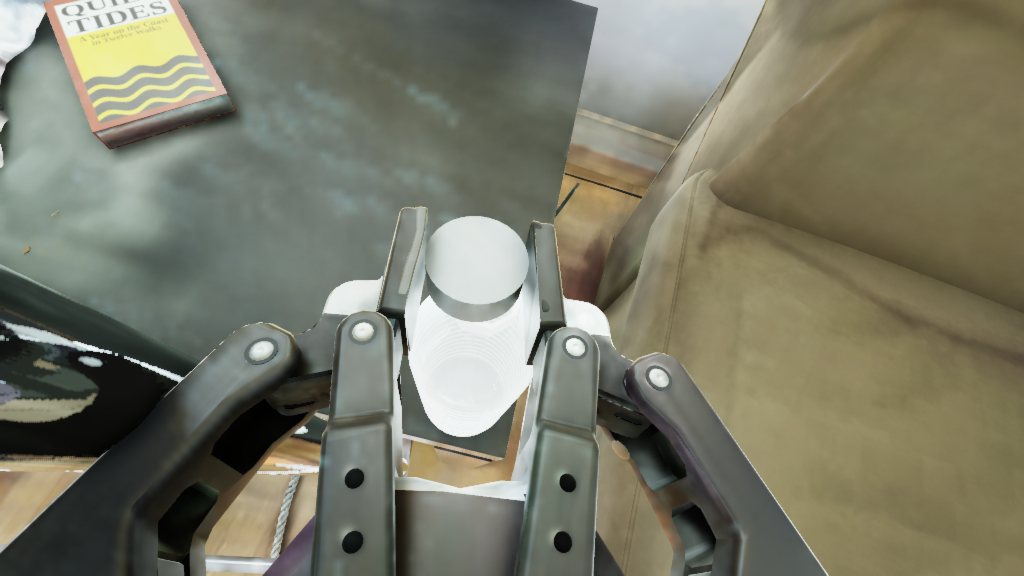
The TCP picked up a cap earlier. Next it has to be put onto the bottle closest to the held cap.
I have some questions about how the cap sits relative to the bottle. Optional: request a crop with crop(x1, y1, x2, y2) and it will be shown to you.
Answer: crop(400, 220, 550, 370)
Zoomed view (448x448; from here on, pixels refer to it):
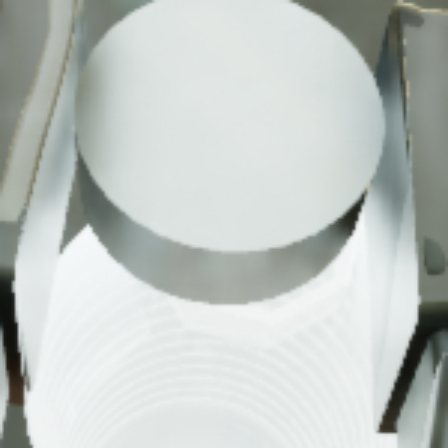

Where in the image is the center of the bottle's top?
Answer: (257, 218)

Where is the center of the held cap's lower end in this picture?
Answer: (223, 174)

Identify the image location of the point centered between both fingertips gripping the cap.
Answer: (236, 48)

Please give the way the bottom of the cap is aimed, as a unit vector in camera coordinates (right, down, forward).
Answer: [-0.14, 0.47, 0.87]

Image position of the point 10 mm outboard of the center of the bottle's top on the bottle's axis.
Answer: (266, 180)

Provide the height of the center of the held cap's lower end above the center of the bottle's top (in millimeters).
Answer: 9.4 mm

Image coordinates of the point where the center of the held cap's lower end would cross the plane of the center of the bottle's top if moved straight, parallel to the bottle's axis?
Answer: (218, 210)

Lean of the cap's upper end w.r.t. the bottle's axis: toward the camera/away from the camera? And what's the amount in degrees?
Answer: Away, 4°

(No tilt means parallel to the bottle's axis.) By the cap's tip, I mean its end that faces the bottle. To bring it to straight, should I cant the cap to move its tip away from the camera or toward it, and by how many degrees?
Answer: Tip away from the camera, 4°
